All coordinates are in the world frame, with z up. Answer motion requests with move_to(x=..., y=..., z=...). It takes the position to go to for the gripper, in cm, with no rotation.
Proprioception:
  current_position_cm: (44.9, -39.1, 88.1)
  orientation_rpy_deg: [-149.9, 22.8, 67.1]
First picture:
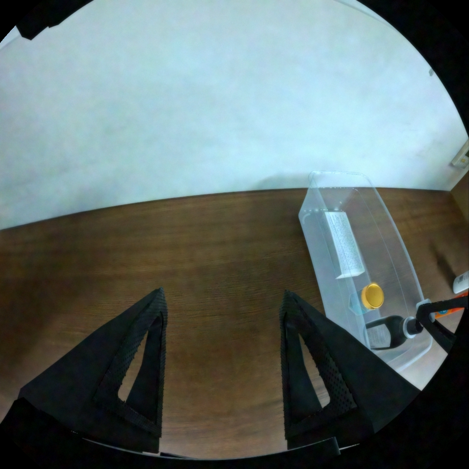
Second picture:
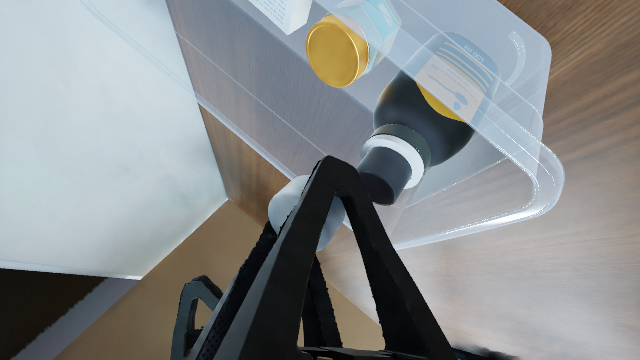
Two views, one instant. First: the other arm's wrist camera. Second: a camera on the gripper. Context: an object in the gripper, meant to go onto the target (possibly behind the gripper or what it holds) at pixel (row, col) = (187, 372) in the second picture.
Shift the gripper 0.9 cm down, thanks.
move_to(x=44.9, y=-39.1, z=87.2)

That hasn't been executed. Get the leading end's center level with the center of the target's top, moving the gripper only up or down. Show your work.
Now at (44.9, -39.1, 88.1)
Move by (0.0, 0.0, -1.7)
x: 44.9 + 0.0 = 44.9
y: -39.1 + 0.0 = -39.1
z: 88.1 - 1.7 = 86.4
Answer: move_to(x=44.9, y=-39.1, z=86.4)
